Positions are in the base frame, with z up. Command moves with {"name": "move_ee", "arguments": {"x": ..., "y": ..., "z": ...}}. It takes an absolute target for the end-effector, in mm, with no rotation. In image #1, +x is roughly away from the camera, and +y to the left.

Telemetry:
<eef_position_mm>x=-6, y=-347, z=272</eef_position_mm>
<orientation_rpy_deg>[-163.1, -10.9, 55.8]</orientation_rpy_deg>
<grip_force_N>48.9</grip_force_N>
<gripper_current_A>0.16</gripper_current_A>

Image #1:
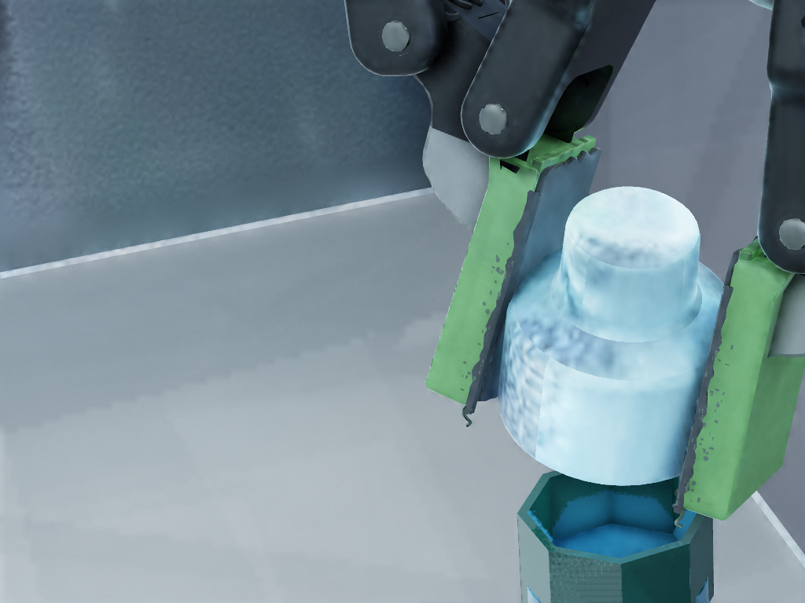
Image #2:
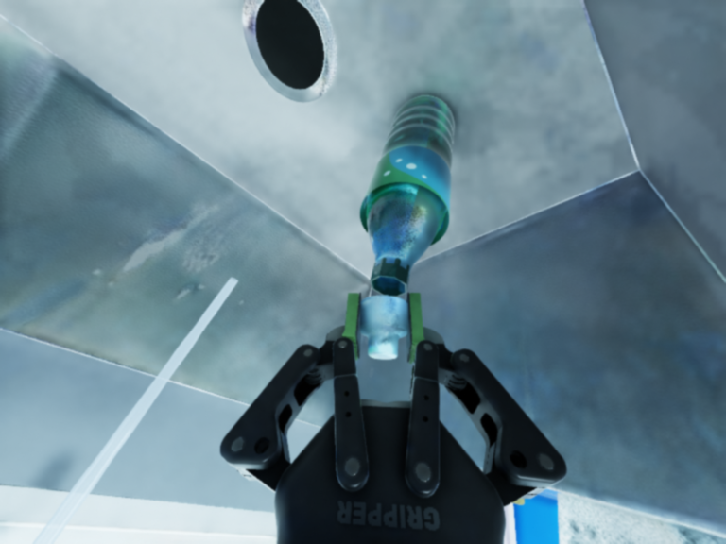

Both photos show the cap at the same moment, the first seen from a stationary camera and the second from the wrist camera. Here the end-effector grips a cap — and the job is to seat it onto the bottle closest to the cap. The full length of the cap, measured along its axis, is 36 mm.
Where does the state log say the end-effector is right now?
x=-6, y=-347, z=272
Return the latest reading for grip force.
48.9 N
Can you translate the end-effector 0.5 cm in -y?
{"name": "move_ee", "arguments": {"x": -6, "y": -352, "z": 272}}
